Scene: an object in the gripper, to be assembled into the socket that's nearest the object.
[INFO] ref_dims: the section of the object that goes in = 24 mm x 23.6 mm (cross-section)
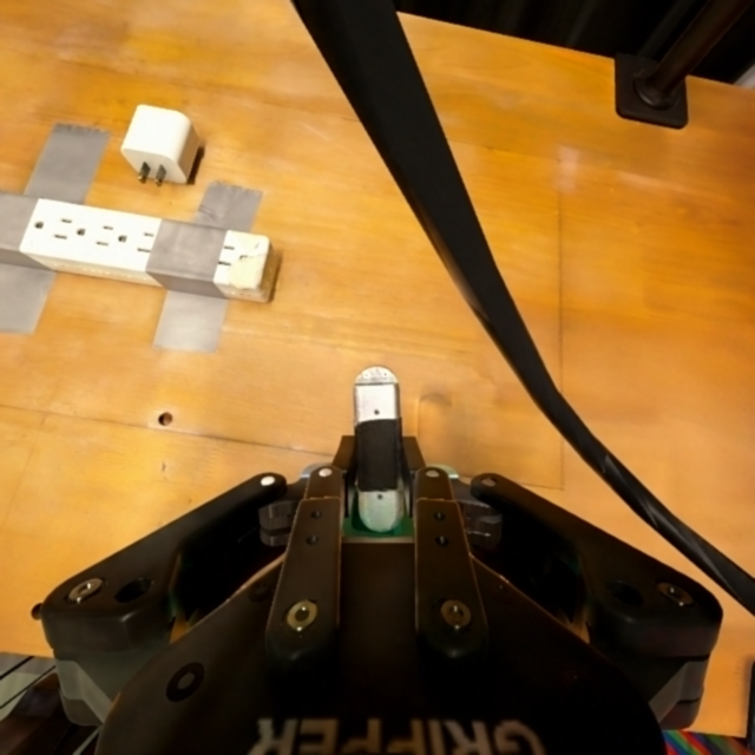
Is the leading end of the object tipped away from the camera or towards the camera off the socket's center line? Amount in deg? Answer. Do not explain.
11° towards

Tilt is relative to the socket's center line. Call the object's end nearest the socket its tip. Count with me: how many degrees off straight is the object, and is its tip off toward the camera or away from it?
11 degrees, toward the camera.

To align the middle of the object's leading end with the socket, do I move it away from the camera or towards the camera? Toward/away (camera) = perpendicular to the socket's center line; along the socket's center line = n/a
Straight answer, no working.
away

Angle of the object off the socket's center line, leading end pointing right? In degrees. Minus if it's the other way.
14

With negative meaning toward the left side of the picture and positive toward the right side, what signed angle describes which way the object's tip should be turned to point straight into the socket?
-14°

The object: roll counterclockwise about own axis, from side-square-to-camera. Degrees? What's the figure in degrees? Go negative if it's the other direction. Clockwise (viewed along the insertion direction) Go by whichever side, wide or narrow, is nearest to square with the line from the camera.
-1

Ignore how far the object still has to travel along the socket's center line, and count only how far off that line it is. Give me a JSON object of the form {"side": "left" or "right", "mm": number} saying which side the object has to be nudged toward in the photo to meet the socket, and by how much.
{"side": "left", "mm": 4.0}

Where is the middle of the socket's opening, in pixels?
(376, 512)

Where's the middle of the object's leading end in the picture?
(381, 520)

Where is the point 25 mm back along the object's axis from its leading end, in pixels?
(380, 478)

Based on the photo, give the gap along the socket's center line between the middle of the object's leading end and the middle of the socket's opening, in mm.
3.7

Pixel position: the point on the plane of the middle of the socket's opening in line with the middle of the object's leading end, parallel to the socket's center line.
(380, 525)

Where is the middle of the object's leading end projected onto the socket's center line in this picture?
(377, 507)

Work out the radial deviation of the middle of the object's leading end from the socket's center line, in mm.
9.3
